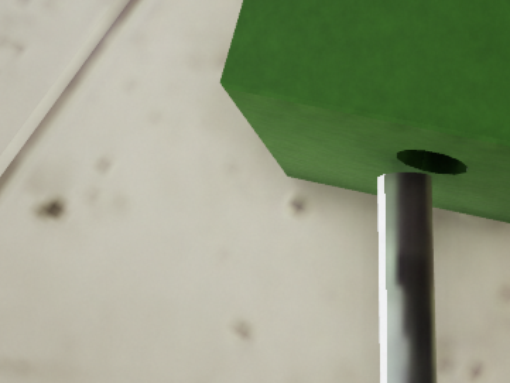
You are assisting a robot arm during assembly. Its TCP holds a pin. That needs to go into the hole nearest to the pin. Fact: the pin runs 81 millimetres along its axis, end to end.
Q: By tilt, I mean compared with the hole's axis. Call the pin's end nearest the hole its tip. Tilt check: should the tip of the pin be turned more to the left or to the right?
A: right

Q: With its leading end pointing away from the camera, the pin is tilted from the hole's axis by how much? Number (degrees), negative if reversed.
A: -1

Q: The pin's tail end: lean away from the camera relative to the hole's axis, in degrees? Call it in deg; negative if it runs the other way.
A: +1

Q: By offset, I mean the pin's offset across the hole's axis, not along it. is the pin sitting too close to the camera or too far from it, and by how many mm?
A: too far from the camera, 4.7 mm

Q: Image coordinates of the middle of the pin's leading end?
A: [404, 178]

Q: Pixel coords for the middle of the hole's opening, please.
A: [431, 162]

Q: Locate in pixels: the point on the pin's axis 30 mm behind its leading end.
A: [408, 362]

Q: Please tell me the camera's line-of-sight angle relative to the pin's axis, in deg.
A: 77°

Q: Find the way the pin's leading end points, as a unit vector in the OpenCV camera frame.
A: [-0.02, -0.99, 0.17]

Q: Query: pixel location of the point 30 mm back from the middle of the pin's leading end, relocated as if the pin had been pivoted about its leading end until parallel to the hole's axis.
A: [365, 358]

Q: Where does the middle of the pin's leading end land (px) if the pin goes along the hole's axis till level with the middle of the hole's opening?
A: [407, 165]

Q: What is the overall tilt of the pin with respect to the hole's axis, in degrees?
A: 13°
